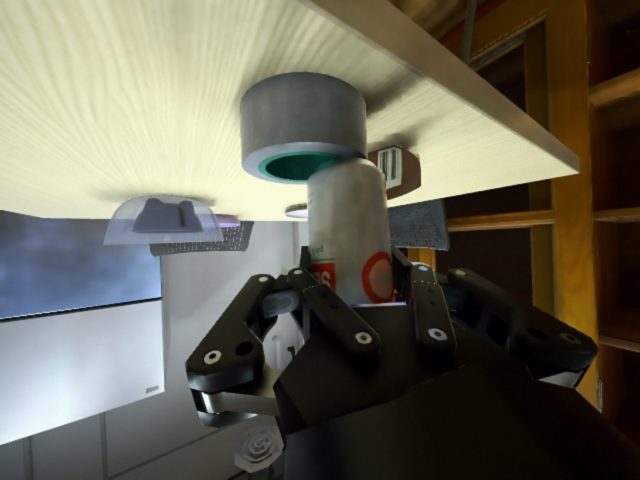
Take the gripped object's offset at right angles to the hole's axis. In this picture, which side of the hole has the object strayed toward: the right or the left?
It has strayed toward the right.
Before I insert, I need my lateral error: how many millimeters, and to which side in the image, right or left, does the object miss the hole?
29.4 mm, right
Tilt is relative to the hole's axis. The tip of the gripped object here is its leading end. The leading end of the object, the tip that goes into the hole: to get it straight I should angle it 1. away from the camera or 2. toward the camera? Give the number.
2
